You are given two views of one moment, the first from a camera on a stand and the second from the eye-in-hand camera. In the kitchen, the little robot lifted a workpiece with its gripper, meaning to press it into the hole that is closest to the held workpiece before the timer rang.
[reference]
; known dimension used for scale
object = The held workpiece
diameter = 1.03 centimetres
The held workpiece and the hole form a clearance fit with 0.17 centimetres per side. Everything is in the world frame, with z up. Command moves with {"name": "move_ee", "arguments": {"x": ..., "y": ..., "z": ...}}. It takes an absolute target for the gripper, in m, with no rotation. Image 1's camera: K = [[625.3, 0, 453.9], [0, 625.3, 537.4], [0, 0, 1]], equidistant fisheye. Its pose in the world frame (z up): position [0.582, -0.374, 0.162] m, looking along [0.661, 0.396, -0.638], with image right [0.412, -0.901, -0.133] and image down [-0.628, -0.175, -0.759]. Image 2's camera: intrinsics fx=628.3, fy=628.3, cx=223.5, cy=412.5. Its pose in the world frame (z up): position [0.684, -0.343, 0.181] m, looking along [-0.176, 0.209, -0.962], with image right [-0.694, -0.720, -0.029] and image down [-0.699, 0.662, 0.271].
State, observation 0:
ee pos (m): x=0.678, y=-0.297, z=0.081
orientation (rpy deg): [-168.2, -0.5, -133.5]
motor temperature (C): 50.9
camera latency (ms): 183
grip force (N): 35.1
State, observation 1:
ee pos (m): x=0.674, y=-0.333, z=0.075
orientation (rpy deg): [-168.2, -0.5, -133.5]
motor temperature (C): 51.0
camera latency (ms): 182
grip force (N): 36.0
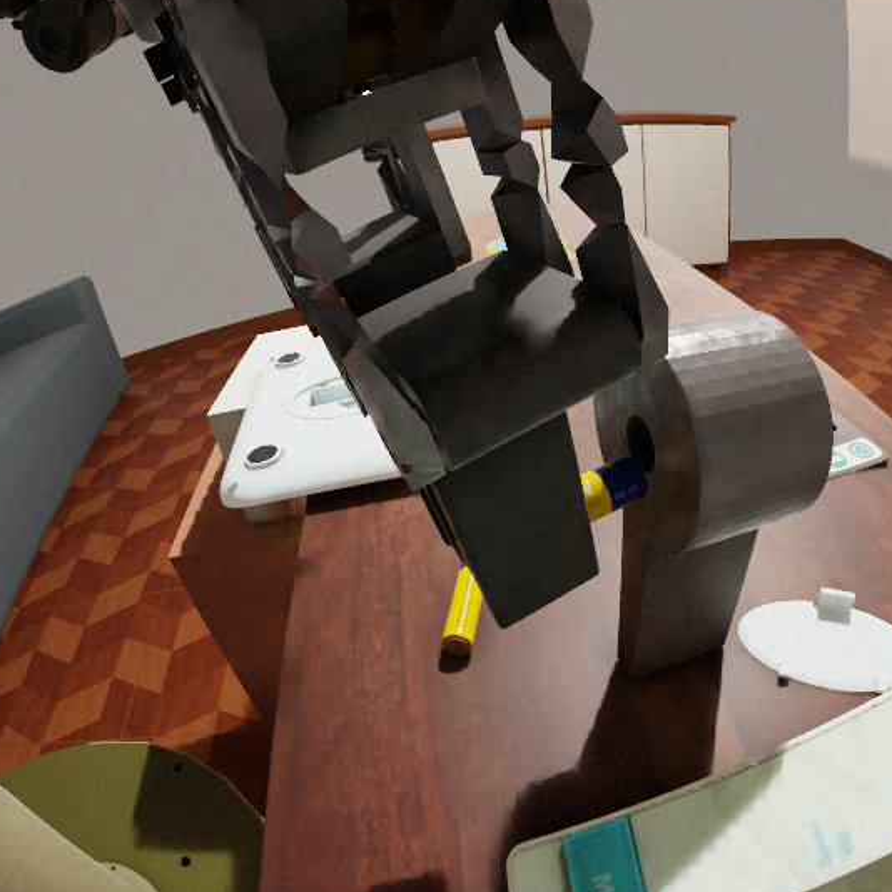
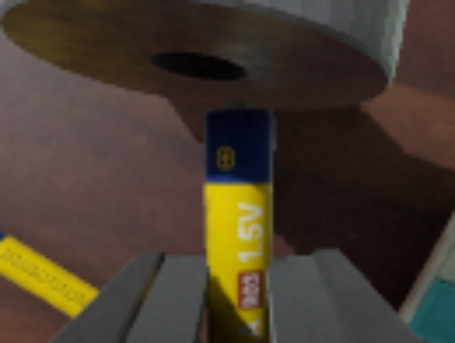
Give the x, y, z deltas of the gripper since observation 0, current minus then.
x=-0.004, y=-0.036, z=-0.006
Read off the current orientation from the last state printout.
[-168.2, -0.5, -133.5]
